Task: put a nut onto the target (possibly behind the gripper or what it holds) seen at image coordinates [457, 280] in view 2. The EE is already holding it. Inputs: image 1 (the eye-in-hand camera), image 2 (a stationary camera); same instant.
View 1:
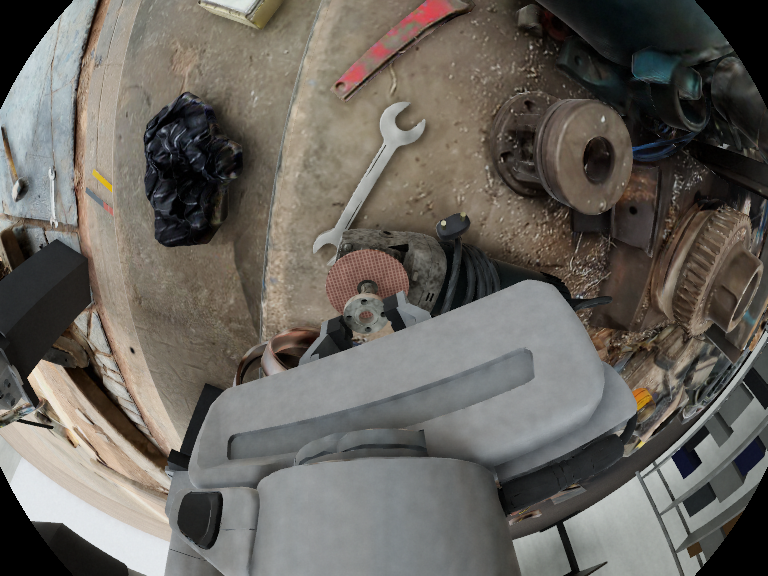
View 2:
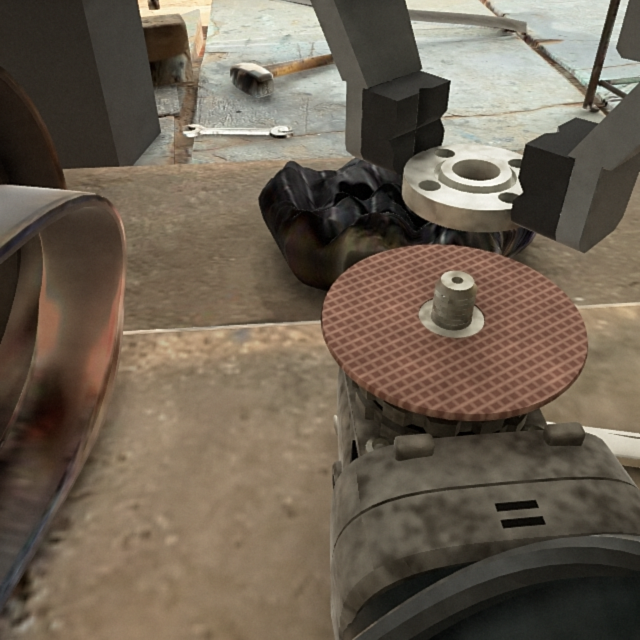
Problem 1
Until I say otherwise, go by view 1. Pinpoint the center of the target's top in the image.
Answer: [368, 296]
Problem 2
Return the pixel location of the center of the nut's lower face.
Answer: [366, 311]
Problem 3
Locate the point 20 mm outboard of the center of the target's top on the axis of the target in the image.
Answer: [369, 313]
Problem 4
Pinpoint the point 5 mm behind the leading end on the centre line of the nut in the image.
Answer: [366, 316]
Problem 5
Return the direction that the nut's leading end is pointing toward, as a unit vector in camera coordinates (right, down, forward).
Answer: [-0.08, -0.53, 0.85]
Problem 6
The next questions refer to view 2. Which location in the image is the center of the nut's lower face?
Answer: [472, 195]
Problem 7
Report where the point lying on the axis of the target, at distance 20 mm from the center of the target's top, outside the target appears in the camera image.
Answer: [470, 204]
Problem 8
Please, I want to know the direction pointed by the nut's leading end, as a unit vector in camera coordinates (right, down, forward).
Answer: [0.01, 0.77, 0.64]
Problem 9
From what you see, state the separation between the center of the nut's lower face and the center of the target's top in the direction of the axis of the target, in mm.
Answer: 20.7 mm
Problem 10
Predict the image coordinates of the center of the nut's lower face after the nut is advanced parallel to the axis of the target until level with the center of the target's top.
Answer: [458, 274]
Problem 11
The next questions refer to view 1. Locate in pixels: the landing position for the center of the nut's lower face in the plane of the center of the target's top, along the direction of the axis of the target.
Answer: [365, 294]
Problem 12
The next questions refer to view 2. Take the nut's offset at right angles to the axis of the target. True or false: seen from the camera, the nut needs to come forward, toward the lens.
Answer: True
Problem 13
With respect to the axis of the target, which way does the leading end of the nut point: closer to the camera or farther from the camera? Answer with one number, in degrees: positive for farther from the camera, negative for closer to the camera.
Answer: 0
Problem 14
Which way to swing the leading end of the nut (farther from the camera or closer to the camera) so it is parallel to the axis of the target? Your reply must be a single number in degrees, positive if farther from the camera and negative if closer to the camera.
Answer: 0
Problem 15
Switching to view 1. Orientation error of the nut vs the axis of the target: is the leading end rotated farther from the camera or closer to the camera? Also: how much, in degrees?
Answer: 0°
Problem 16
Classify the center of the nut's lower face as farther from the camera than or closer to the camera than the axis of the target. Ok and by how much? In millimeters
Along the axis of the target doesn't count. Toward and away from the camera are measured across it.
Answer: Closer, 1.6 mm
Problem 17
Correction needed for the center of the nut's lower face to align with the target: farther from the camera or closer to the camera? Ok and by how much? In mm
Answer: Farther, 1.6 mm
